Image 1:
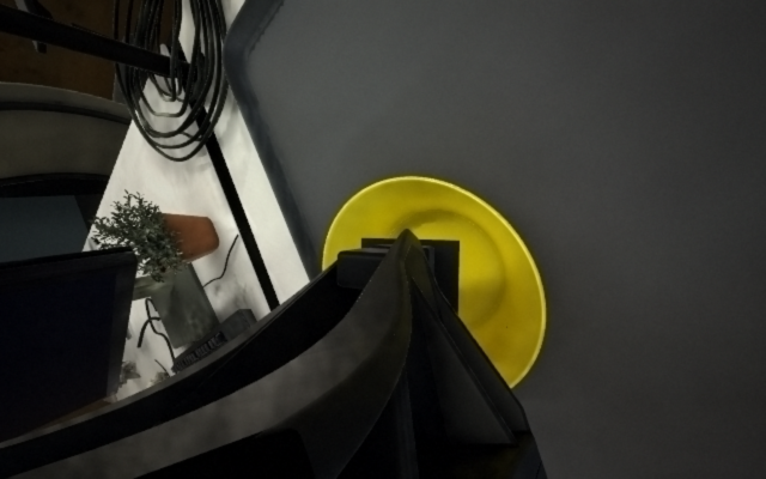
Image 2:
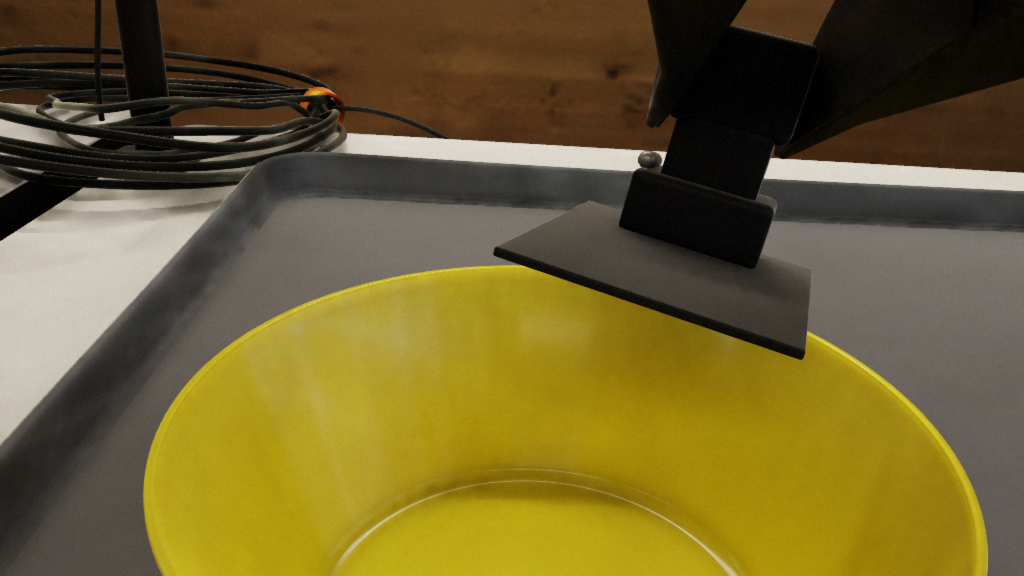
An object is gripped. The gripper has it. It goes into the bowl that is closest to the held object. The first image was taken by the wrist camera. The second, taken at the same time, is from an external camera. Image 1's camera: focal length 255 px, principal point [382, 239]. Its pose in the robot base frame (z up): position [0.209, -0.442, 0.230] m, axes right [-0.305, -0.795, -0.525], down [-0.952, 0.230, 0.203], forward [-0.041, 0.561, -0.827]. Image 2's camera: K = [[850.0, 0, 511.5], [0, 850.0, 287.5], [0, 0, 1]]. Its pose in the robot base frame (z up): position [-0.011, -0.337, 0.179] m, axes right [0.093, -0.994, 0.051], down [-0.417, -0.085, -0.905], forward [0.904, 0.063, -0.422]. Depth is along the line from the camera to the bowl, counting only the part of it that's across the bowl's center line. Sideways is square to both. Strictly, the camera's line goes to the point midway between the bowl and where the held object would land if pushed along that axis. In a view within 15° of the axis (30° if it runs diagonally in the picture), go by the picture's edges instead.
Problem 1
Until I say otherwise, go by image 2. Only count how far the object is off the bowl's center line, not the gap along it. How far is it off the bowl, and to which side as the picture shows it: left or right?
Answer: 20.8 mm to the right
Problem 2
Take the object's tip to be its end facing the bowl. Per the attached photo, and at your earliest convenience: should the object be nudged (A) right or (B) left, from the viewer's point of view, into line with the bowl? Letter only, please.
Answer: B
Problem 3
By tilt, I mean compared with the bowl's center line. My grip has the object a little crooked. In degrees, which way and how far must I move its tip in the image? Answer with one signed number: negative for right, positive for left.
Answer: -9°
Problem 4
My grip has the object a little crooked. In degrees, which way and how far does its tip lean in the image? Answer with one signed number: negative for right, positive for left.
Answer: 9°
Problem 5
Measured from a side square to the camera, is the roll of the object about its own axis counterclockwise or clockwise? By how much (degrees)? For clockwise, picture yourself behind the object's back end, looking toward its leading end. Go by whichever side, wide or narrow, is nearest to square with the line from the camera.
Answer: Clockwise, 6°
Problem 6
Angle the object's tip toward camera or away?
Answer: away
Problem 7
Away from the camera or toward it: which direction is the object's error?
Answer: Away from the camera.
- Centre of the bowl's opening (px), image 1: [407, 296]
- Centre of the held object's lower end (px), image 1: [406, 298]
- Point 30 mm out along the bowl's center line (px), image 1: [387, 314]
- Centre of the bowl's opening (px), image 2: [560, 419]
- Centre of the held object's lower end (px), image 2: [671, 267]
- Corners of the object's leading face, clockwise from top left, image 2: [491, 255], [586, 206], [809, 276], [802, 361]
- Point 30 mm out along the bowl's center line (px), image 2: [571, 302]
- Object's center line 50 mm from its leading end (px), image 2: [742, 40]
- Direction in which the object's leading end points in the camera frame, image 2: [-0.23, 0.92, 0.31]
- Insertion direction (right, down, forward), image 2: [-0.05, 0.91, 0.42]
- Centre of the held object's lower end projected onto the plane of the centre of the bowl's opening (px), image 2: [652, 402]
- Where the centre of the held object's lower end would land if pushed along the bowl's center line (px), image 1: [428, 278]
